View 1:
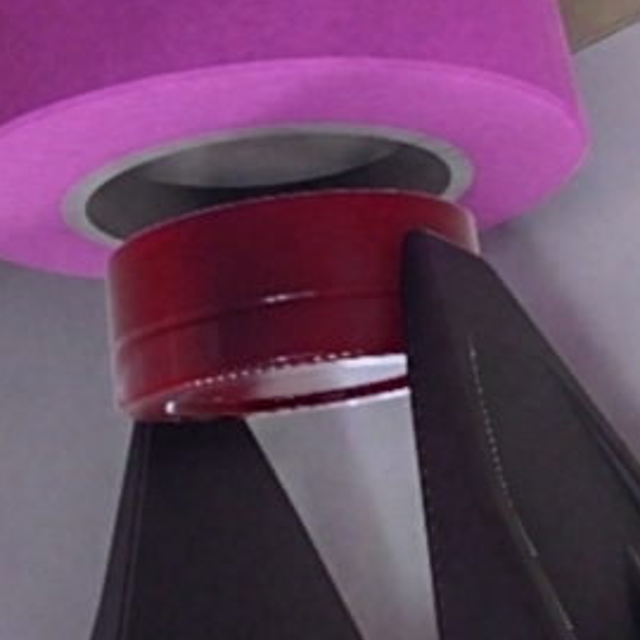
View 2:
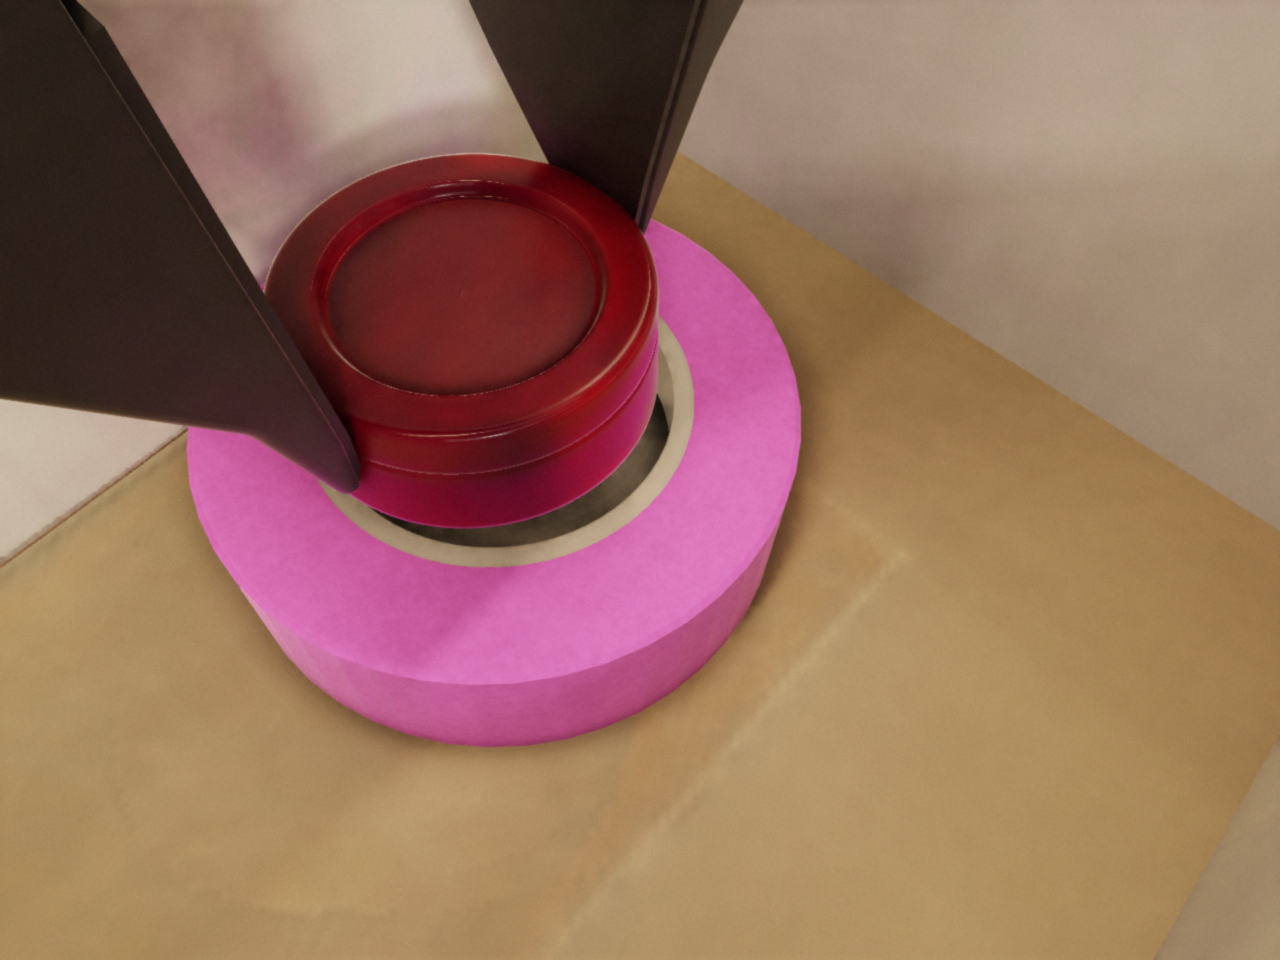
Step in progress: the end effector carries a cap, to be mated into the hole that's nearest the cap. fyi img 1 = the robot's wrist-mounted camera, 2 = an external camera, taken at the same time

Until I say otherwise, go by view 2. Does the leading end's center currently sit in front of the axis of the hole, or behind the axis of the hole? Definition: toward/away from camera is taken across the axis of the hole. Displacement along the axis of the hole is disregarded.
in front
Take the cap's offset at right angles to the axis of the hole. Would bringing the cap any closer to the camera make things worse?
Yes
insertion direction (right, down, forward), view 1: [-0.11, -0.90, 0.42]
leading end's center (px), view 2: (479, 375)
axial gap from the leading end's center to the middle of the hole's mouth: 7.0 mm
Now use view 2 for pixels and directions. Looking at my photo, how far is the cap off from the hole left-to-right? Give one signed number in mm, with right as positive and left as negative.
-2.3 mm
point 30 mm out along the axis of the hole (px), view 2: (478, 223)
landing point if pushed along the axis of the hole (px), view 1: (286, 194)
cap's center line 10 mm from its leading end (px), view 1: (301, 331)
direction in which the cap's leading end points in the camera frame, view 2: [-0.02, 0.54, 0.84]
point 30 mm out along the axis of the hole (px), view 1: (294, 452)
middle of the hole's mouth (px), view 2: (500, 394)
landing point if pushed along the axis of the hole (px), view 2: (484, 408)
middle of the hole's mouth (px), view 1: (271, 201)
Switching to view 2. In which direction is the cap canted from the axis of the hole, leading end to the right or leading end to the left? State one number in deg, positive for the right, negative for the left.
1
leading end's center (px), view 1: (291, 249)
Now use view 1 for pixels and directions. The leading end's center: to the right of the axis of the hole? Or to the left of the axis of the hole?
right
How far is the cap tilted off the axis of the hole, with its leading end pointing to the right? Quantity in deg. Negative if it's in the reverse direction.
-1
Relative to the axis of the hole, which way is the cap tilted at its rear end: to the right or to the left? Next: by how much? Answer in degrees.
right, 1°
